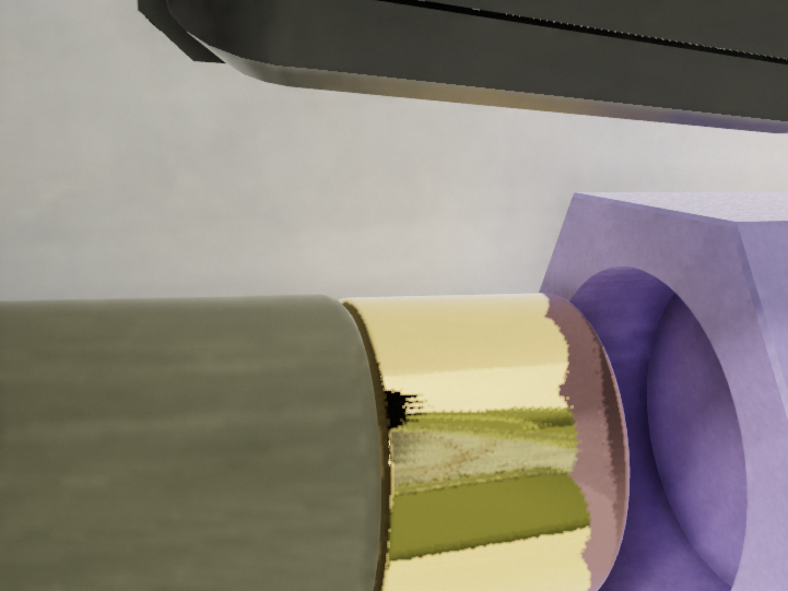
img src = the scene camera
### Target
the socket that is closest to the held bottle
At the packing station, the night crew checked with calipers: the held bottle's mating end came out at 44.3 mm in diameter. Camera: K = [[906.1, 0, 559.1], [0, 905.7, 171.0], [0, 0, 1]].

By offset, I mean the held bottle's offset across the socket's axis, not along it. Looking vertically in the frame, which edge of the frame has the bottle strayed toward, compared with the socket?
The top edge

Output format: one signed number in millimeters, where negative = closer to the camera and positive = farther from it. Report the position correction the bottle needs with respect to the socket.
-14

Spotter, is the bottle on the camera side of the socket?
No

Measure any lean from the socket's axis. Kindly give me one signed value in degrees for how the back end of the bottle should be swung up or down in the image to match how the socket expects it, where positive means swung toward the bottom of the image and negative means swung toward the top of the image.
+2°

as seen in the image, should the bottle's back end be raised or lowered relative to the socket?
it should be lowered.

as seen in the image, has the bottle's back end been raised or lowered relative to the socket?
it's been raised.
